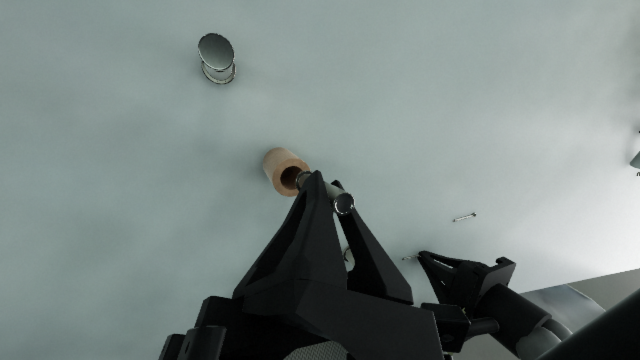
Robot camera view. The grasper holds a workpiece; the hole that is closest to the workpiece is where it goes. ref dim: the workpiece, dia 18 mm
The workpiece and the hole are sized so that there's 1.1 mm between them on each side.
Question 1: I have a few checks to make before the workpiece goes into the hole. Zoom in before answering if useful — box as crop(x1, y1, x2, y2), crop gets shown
crop(260, 130, 360, 230)
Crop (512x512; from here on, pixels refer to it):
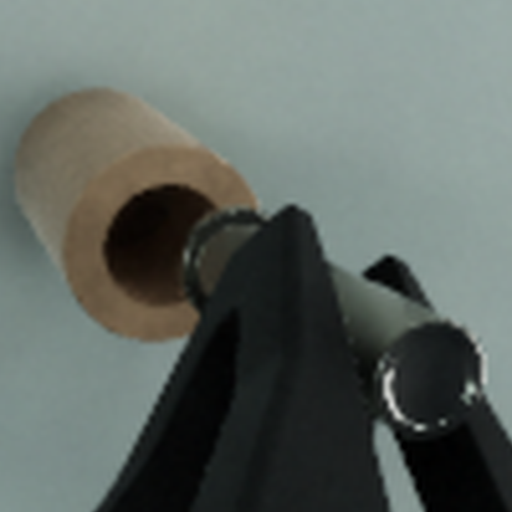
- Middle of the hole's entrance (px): (167, 246)
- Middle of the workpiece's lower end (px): (234, 264)
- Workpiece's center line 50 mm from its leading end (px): (378, 348)
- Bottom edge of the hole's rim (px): (169, 305)
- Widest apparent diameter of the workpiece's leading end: 120 px
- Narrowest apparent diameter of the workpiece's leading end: 111 px
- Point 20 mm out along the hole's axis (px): (204, 287)
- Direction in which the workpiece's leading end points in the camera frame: [-0.38, -0.18, 0.91]
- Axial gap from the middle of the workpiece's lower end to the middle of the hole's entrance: 13 mm
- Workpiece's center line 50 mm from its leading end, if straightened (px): (376, 401)
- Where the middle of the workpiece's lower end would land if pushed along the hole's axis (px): (208, 239)

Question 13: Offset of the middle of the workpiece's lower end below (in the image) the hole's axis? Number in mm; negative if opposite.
0

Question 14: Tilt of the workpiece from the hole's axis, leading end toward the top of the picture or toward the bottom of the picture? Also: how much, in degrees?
Down, 7°

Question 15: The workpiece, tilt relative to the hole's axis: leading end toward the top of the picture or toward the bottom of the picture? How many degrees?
Down, 7°

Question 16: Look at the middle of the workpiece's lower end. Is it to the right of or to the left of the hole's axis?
Right

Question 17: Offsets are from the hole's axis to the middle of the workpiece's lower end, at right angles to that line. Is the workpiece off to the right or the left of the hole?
It's off to the right.
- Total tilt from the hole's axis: 7°
